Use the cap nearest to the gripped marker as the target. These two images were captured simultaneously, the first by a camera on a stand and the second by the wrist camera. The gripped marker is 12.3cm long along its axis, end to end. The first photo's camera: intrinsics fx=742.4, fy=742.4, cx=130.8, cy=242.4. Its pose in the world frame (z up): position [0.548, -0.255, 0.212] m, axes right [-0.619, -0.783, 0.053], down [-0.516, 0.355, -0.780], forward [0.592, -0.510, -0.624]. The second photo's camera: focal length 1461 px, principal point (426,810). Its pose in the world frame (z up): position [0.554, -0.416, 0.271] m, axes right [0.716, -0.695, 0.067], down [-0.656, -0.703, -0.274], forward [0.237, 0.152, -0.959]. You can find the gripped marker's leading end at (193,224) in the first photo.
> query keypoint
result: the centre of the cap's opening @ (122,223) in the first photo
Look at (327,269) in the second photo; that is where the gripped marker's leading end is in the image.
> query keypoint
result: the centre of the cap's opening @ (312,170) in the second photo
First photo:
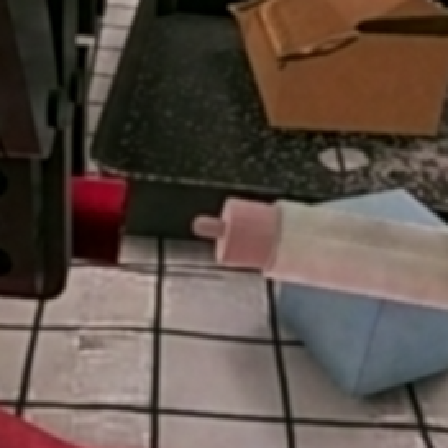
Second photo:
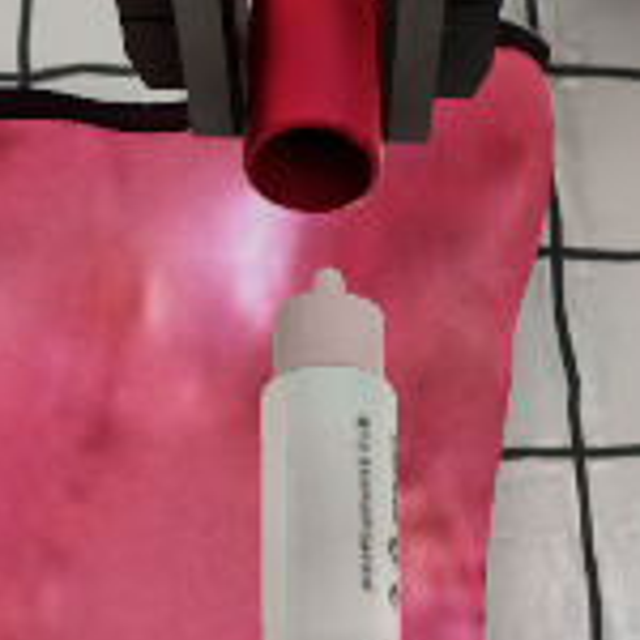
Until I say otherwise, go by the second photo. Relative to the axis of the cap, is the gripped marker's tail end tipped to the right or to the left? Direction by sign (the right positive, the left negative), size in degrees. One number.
+0.5
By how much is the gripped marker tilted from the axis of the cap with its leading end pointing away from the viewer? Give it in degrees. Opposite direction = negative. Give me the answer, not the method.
-6.2
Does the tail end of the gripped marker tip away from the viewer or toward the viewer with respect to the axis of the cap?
away
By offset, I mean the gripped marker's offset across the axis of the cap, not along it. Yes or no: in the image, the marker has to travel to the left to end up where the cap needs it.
Yes
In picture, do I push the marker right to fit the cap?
No
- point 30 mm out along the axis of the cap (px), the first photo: (280,237)
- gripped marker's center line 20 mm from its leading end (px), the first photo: (294,242)
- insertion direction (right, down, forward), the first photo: [-1.00, -0.09, 0.03]
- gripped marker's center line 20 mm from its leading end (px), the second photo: (329,433)
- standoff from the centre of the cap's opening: 13 mm
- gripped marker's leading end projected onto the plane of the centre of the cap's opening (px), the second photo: (327,171)
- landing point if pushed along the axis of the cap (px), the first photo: (123,217)
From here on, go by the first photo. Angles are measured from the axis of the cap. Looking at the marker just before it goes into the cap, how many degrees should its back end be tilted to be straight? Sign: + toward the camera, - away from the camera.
+4.1°
